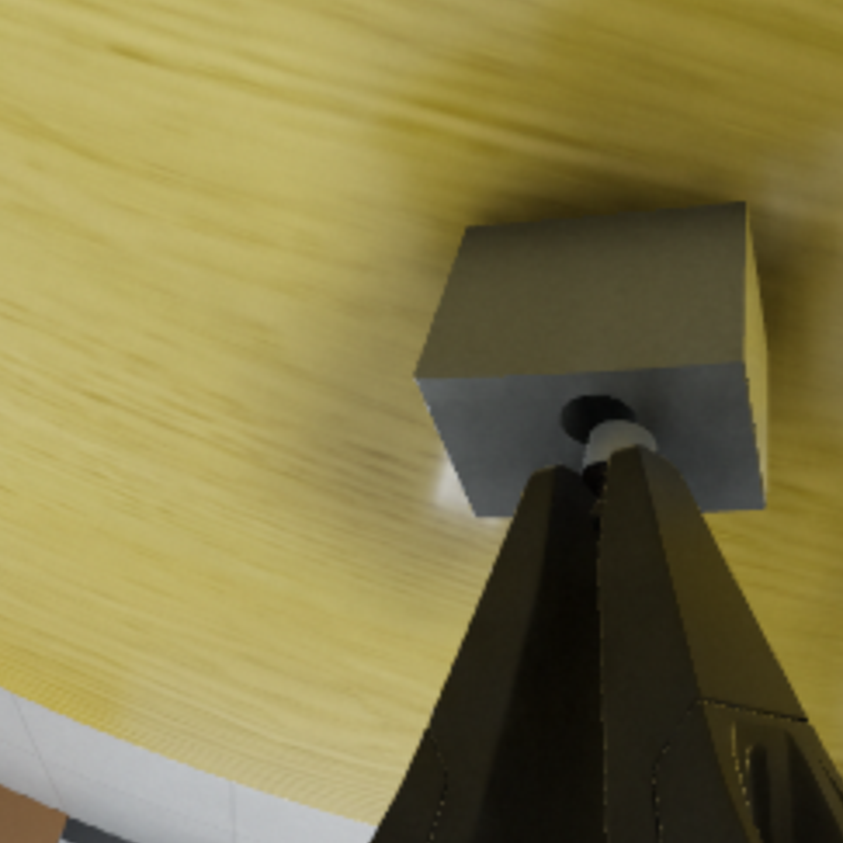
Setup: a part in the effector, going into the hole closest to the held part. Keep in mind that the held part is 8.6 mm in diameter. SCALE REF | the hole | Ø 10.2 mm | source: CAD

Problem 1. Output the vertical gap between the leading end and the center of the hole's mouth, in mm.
1.9

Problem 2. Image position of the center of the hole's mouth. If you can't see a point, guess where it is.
(598, 422)

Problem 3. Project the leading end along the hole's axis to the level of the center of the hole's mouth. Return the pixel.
(624, 429)

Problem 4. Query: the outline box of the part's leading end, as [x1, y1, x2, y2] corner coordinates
[590, 418, 656, 461]

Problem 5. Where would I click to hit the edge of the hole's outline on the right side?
(638, 427)

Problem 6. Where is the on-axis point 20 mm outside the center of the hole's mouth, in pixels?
(578, 546)

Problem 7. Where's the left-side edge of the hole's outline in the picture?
(559, 416)

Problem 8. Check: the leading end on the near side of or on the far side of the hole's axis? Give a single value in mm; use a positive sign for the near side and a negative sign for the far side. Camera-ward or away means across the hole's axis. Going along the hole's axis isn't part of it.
-0.7

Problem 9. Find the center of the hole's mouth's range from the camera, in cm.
13.8 cm

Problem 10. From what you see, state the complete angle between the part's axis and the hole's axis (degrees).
3.0
